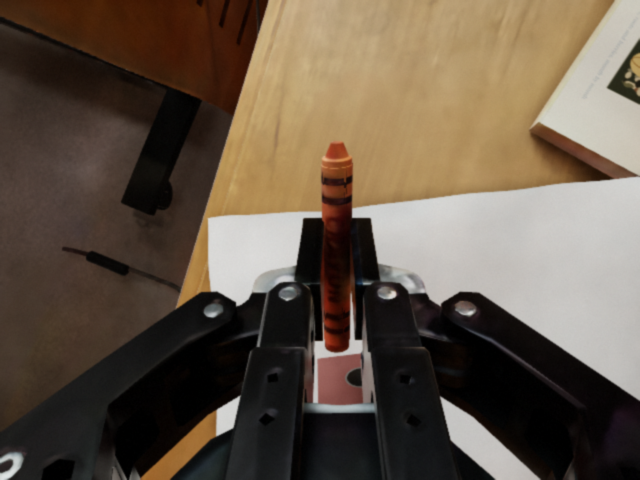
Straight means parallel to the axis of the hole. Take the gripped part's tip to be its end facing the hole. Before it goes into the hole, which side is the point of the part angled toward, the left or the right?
It's angled toward the left.
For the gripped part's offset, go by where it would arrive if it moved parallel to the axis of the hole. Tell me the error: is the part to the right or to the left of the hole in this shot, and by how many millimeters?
To the left, 8 millimeters
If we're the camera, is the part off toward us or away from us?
toward us
